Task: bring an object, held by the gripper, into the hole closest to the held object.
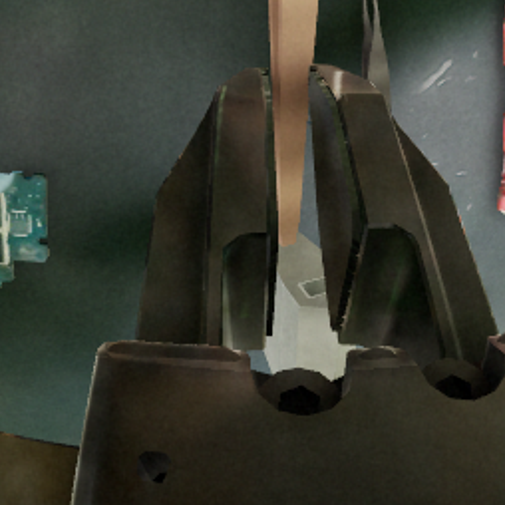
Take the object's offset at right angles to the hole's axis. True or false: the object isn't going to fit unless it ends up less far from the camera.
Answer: True

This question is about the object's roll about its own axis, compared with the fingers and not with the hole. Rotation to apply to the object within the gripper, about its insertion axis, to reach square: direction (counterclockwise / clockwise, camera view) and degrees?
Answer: clockwise, 28°

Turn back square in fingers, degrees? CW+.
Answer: +28°

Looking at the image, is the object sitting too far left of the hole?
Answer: Yes

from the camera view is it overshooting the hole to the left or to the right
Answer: to the left

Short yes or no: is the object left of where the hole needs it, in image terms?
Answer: Yes
